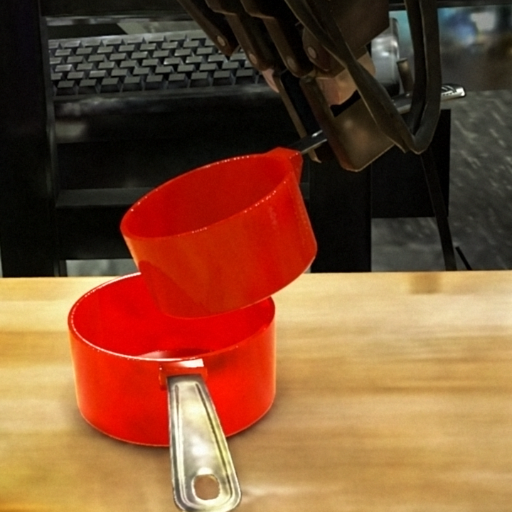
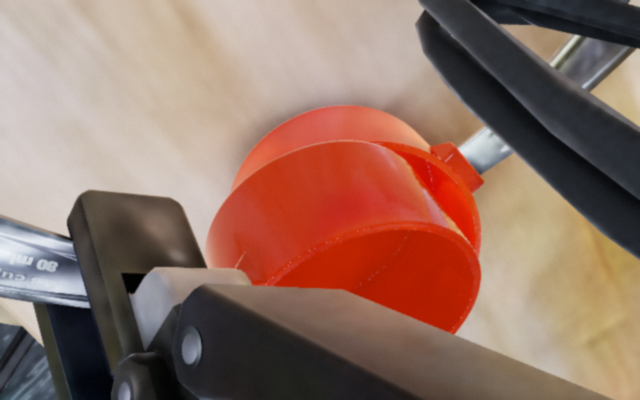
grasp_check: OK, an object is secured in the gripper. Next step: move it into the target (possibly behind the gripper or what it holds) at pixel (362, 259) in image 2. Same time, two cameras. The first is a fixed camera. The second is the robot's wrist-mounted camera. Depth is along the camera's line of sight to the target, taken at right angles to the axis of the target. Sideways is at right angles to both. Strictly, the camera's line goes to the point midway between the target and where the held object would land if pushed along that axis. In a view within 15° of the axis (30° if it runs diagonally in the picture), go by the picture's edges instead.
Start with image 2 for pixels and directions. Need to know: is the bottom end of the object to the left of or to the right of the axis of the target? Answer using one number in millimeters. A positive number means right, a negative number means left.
-8.1
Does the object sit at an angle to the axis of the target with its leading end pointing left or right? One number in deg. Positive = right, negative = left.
-1
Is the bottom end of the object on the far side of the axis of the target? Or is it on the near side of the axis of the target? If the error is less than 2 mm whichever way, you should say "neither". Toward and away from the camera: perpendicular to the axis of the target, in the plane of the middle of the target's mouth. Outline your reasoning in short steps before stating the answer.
Image 2: leading end at (315, 228), target at (362, 259)
Image 1: leading end at (236, 277), target at (170, 312)
Let g be the gap along the axis, d the offset away from image 2's camera, and s the offset to the right in image 2
s ≈ -8.1 mm
In image 2 it looks -12.7 mm out along the axis: 0.57 g + 0.82 d + 0.03 s = -12.7
In image 1 it looks 10.5 mm out along the axis: 0.9 g + 0.1 d - 0.43 s = 10.5
Solving: g = 10.3 mm, d = -22.3 mm
Answer: Near side
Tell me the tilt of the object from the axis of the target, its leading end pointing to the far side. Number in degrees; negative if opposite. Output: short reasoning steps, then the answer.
Leading end at (315, 228)
20 mm back along its center line: (341, 284)
If it were straight, that would be at (332, 268)
The difference has a component of 20.5 px to the far side
At about 3.42 px/mm, that's 20.5 / 3.42 = 6.0 mm
Its tail end leans asin(6.0 / 20) = 17° that way, so its leading end points to the near side
Answer: -17
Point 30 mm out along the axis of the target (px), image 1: (166, 233)
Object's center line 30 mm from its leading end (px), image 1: (207, 201)
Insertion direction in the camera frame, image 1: [0.08, 0.87, 0.48]
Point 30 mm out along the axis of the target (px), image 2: (393, 319)
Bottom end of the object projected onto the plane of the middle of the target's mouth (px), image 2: (307, 210)
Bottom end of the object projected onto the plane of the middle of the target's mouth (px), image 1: (237, 304)
